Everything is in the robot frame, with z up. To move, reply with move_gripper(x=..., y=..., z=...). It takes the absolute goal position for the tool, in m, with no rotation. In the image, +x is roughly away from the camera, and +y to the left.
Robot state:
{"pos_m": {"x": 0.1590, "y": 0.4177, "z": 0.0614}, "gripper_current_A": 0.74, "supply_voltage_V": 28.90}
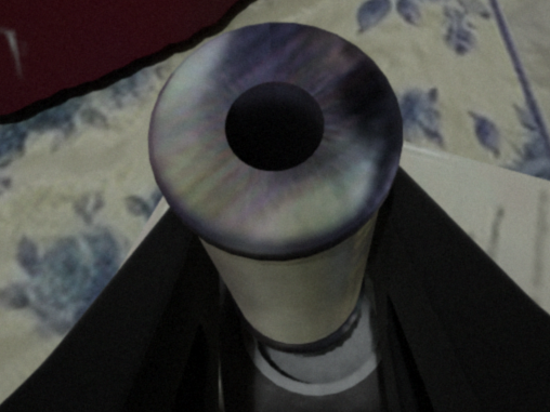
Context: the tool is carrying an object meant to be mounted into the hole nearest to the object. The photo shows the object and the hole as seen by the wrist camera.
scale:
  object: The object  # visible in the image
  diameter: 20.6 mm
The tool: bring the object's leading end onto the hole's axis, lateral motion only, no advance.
move_gripper(x=0.1564, y=0.4155, z=0.0614)
